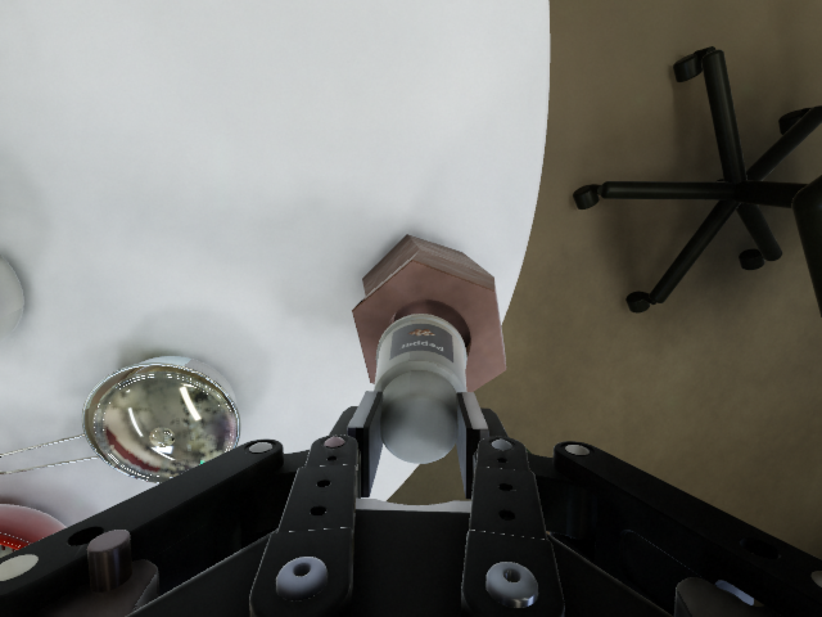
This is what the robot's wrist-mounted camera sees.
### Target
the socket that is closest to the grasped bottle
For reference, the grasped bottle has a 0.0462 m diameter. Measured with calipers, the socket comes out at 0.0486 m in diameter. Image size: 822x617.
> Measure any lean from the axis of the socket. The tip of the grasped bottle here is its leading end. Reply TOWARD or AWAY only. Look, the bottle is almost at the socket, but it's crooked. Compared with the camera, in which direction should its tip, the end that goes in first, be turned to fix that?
TOWARD
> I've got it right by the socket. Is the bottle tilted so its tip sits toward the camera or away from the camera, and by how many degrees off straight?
Tip away from the camera, 6°
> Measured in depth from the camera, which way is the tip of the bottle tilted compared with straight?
Away from the camera
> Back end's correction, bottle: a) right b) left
b
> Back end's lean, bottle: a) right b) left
a
